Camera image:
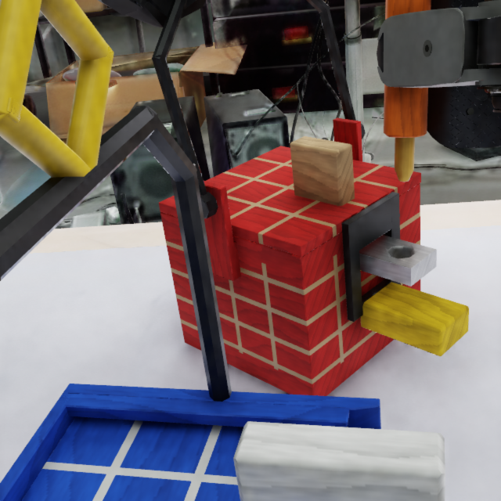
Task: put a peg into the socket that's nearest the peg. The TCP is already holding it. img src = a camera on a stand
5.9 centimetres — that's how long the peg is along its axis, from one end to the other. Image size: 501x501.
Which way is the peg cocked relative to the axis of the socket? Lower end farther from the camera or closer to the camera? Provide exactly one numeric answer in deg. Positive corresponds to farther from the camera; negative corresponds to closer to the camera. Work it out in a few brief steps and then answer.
If it were straight, the peg would be seen about 68° from end-on
It's seen about 80° from end-on
Its back end leans 80 - 68 = 12° farther from the camera, so its lower end points closer to the camera
Final answer: -12
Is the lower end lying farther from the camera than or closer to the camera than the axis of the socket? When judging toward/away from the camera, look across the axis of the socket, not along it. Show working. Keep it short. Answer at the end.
Lower end at x=403, y=181, socket at x=400, y=251
Gap along the axis ≈ 22.6 mm
Pushed straight in, it lands at x=404, y=241
Its miss has a component of 10.4 px farther from the camera
Scale that way ≈ 1.34 px/mm
Offset = 10.4 / 1.34 = 7.8 mm
Final answer: farther
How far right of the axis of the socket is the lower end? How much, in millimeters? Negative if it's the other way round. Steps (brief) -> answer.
Lower end at x=403, y=181, socket at x=400, y=251
Gap along the axis ≈ 22.6 mm
Pushed straight in, it lands at x=404, y=241
Its miss has a component of 4.2 px right
Scale that way ≈ 2.98 px/mm
Offset = 4.2 / 2.98 = 1.4 mm
Final answer: 1.4
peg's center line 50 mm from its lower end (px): x=407, y=24
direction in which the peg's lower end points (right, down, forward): [0.03, 0.97, 0.26]
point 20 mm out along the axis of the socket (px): x=399, y=197
